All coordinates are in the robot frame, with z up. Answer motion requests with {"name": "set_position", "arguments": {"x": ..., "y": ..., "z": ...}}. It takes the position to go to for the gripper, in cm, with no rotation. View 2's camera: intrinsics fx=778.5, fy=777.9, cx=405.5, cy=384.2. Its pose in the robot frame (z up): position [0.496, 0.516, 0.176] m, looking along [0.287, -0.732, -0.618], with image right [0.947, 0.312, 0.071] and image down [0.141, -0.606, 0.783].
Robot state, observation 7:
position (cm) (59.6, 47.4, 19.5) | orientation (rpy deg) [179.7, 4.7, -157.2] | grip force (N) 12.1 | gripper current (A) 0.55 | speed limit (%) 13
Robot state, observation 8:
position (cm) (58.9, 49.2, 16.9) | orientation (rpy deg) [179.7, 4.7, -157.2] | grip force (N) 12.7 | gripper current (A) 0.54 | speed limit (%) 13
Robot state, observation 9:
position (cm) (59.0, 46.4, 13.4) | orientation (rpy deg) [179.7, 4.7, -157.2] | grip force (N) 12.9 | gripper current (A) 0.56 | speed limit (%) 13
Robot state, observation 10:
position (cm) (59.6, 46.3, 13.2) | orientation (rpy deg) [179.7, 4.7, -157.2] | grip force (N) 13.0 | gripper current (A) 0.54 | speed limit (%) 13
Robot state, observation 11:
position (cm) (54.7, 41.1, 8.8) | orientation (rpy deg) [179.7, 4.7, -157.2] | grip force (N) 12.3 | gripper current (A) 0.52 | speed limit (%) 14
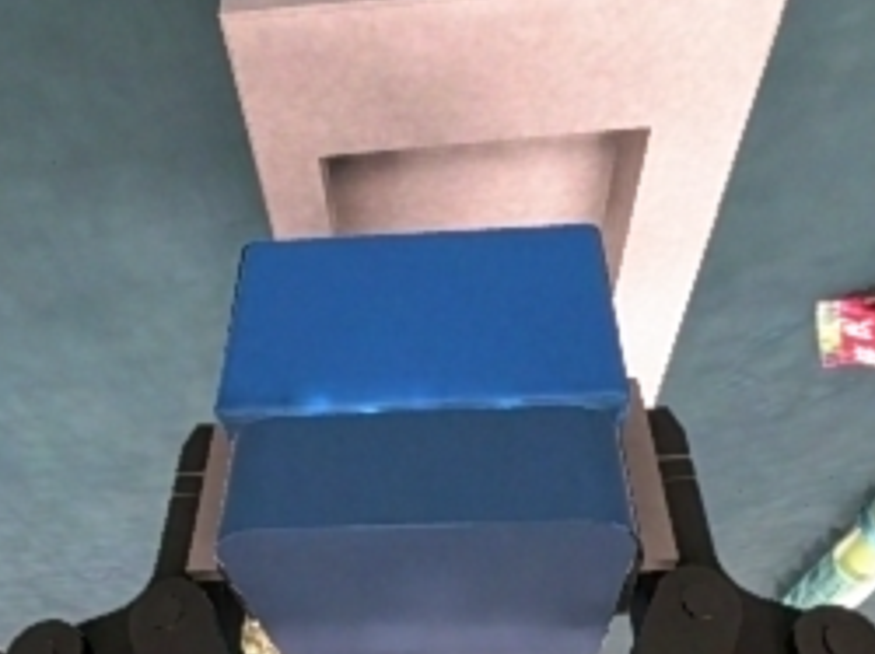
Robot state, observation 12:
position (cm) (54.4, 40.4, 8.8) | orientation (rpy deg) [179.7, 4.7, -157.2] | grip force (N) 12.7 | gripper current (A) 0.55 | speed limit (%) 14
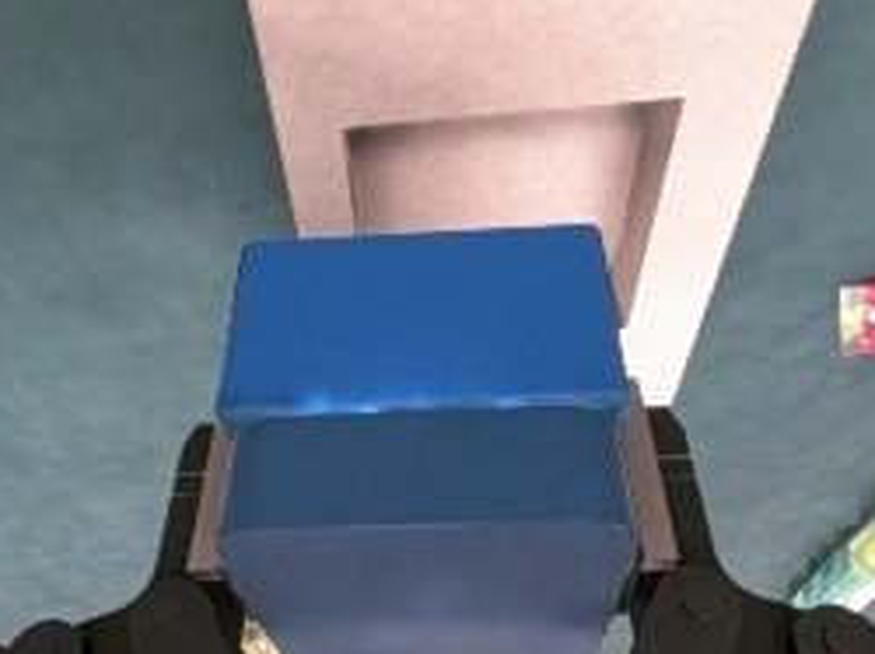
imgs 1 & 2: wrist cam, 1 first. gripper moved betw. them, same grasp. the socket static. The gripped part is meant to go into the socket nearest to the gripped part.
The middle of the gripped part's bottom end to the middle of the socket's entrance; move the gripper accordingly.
{"name": "set_position", "arguments": {"x": 56.3, "y": 41.1, "z": 5.8}}
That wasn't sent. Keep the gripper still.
{"name": "set_position", "arguments": {"x": 54.4, "y": 40.4, "z": 8.8}}
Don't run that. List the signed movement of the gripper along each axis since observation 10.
(-5.2, -5.9, -4.4)
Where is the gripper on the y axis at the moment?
40.4 cm
